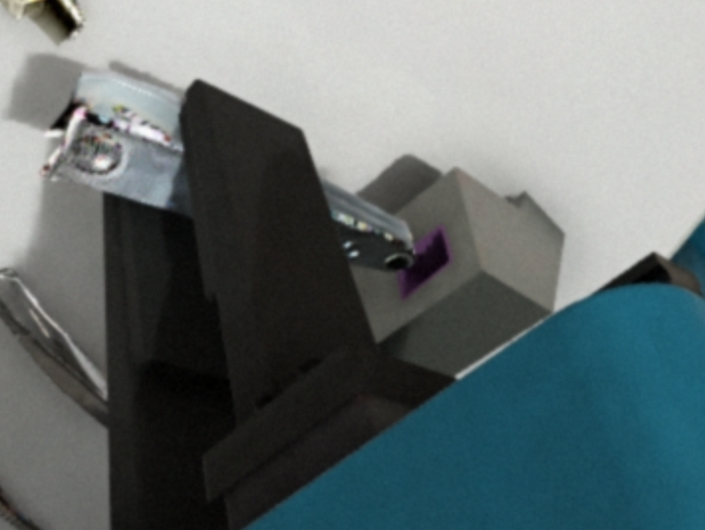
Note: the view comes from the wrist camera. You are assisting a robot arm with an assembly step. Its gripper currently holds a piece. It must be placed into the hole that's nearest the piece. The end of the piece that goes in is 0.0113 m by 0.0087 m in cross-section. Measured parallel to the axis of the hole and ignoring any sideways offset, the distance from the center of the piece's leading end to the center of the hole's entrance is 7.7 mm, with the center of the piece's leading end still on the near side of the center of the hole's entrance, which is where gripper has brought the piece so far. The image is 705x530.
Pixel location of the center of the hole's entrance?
[423, 262]

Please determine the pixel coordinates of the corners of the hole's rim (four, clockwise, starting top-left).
[397, 260], [441, 227], [450, 263], [404, 296]

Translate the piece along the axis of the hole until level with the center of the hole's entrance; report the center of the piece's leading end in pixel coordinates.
[433, 269]

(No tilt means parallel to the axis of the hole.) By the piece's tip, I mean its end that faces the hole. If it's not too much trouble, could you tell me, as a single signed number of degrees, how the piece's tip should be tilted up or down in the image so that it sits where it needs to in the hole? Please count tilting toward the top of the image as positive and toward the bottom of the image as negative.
-6°

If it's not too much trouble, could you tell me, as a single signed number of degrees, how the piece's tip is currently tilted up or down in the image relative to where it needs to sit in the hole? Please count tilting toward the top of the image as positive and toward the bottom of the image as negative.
+6°

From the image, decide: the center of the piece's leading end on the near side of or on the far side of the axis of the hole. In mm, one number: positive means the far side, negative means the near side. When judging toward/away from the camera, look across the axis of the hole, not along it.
-4.4

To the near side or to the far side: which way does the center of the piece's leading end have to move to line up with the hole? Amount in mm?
far side, 4.4 mm
